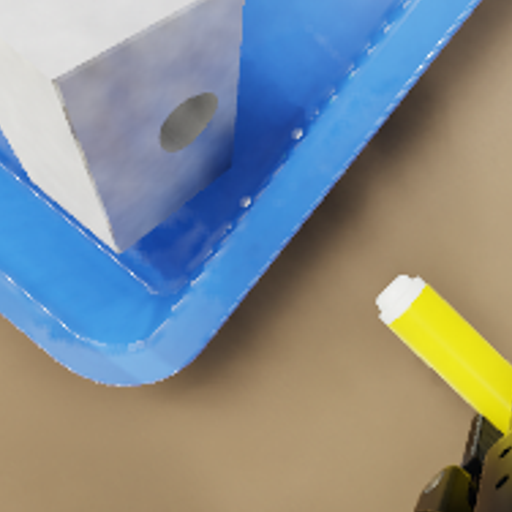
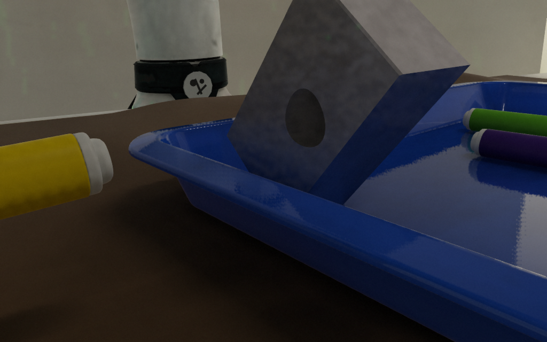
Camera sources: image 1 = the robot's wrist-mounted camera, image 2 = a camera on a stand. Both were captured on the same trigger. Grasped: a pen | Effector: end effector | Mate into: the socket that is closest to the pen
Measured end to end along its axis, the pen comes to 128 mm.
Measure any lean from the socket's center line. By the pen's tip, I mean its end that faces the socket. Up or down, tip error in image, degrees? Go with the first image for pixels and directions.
Up 3°
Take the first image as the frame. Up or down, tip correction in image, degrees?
Down 3°
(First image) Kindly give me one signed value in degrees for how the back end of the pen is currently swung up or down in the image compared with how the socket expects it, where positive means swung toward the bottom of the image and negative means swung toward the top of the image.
+3°
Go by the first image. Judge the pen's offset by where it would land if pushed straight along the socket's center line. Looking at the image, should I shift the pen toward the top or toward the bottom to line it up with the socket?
Shift it toward the bottom of the image.
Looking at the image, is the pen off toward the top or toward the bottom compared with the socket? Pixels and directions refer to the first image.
It's off toward the top of the image.
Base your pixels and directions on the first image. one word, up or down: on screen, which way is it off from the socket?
up
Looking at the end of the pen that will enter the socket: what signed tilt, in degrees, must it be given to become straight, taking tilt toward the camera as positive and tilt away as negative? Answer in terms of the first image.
-3°
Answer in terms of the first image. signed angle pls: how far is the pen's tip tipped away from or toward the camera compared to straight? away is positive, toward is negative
-3°
